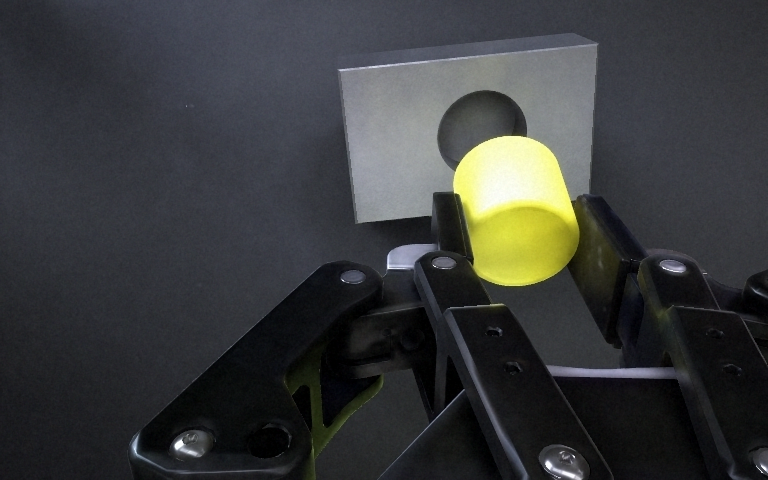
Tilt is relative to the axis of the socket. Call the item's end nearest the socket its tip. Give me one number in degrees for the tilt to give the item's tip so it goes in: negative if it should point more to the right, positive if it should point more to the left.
+5°

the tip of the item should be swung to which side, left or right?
left

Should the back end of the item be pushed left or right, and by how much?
Right, 5°

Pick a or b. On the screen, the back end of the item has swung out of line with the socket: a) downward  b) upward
a

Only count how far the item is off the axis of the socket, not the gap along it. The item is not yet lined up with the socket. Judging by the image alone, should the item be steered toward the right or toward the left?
Toward the right

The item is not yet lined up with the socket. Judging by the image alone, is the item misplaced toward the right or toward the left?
Toward the left
